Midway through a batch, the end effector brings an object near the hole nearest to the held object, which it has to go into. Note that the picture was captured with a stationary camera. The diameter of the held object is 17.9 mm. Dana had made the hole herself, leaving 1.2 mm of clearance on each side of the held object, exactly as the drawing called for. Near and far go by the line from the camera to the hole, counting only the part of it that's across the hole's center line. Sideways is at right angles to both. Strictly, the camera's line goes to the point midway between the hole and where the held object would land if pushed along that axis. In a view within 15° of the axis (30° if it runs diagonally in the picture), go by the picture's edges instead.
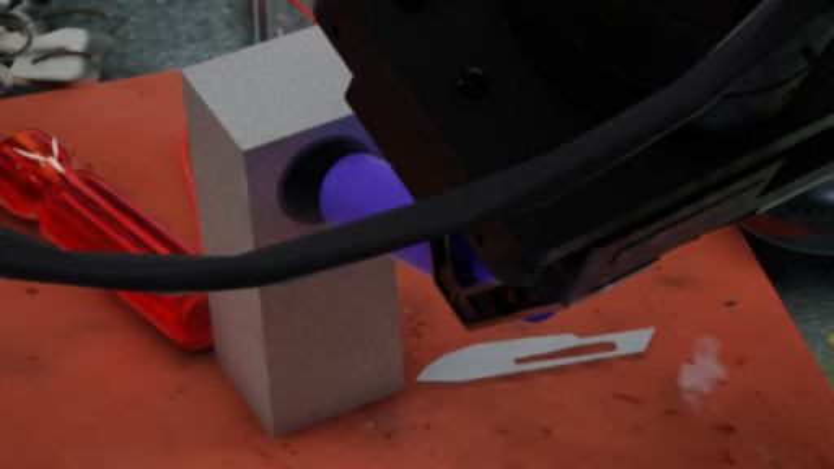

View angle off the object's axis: 38°

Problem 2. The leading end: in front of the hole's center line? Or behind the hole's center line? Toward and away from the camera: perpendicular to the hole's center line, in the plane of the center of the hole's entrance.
Behind
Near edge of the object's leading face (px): [329, 166]

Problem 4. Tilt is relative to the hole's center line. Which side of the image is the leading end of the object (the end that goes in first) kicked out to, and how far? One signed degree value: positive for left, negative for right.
16°

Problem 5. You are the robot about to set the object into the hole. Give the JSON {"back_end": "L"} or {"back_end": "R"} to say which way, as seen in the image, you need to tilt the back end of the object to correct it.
{"back_end": "L"}
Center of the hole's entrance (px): [325, 180]

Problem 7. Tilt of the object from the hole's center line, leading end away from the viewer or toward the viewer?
Away

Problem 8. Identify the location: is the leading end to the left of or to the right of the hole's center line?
Right

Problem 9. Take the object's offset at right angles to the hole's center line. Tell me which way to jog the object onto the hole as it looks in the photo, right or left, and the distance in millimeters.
Left, 2.9 millimeters
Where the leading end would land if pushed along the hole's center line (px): [346, 185]
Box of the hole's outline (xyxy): [282, 140, 367, 219]
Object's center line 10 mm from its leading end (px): [377, 204]
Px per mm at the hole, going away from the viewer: 3.3
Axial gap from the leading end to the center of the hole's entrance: 2.7 mm
